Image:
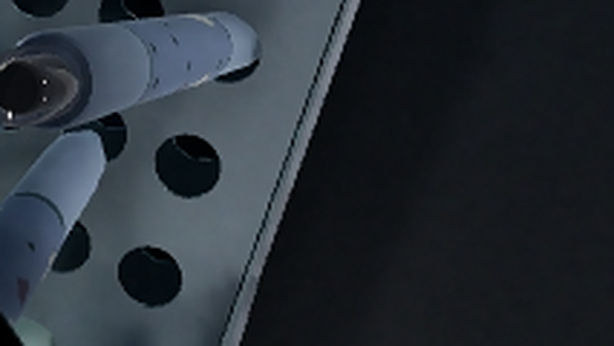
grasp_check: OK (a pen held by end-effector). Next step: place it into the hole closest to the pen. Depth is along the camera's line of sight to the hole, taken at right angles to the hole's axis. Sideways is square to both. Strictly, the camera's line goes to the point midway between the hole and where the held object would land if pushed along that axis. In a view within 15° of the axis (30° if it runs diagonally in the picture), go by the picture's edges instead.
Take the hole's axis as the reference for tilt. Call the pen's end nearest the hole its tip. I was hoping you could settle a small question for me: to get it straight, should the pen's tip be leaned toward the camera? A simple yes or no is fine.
Yes
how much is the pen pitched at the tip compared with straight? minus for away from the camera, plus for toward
-3°
